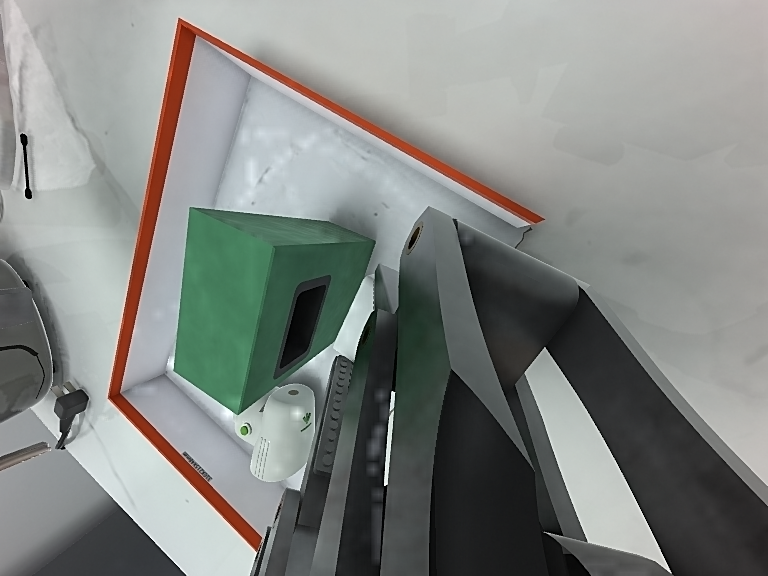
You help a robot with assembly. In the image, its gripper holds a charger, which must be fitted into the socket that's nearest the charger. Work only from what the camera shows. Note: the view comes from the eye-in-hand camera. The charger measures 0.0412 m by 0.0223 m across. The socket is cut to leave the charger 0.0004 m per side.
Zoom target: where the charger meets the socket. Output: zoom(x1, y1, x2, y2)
zoom(210, 190, 440, 420)
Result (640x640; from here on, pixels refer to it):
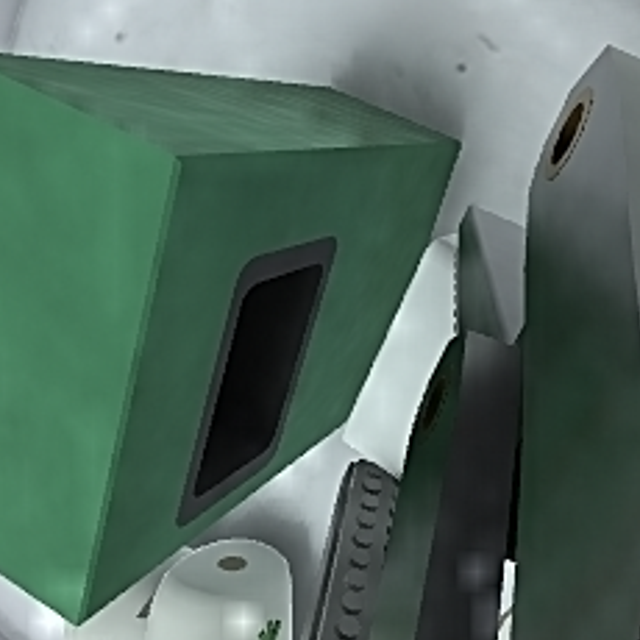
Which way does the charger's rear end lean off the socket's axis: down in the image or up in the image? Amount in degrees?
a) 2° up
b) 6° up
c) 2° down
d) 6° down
d
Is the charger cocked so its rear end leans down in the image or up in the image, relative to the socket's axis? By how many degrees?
down, 6°
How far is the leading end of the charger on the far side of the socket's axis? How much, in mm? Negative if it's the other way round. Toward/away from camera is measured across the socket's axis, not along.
1.6
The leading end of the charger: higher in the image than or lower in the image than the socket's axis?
higher
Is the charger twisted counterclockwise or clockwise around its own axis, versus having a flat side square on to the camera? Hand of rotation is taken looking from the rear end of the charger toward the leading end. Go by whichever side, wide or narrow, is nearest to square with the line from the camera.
counterclockwise
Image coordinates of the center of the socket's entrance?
[260, 377]
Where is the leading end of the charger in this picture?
[409, 330]
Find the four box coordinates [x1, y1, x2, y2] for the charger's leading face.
[334, 223, 479, 443]
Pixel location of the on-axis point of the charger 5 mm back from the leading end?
[432, 344]
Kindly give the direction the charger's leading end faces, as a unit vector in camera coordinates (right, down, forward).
[-0.84, -0.49, 0.22]
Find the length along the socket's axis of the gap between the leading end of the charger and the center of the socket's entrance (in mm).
19.8 mm
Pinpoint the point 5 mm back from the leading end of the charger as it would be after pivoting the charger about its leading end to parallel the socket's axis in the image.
[433, 341]
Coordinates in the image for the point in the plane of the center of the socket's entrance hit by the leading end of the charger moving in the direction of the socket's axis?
[317, 284]
